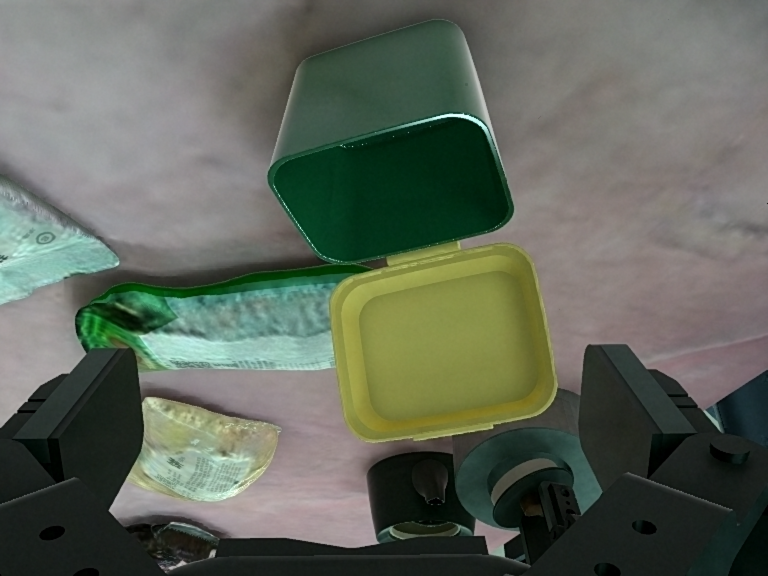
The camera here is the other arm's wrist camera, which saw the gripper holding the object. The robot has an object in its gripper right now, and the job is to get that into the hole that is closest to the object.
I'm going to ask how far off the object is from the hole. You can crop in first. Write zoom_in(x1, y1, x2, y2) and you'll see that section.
zoom_in(420, 360, 620, 560)
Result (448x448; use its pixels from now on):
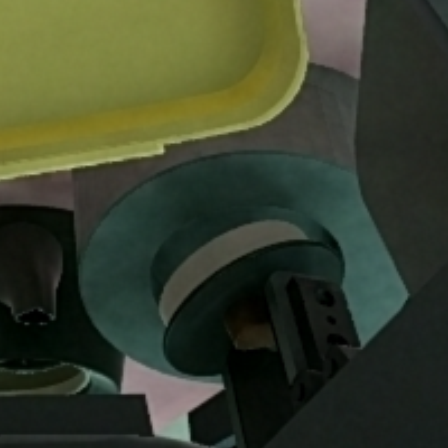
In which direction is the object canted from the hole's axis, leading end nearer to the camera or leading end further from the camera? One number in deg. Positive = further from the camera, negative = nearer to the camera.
-11.6
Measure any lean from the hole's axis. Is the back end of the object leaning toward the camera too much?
No
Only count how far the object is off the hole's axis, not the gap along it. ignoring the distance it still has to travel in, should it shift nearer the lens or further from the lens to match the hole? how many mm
further from the lens, 17 mm
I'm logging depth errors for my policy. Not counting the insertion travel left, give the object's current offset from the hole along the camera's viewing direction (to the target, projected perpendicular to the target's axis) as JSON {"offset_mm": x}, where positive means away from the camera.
{"offset_mm": -17}
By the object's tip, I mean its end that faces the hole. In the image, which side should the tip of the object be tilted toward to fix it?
Right
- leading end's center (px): [232, 276]
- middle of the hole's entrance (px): [246, 274]
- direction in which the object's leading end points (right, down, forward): [-0.36, -0.60, 0.72]
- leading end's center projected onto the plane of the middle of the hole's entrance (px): [226, 238]
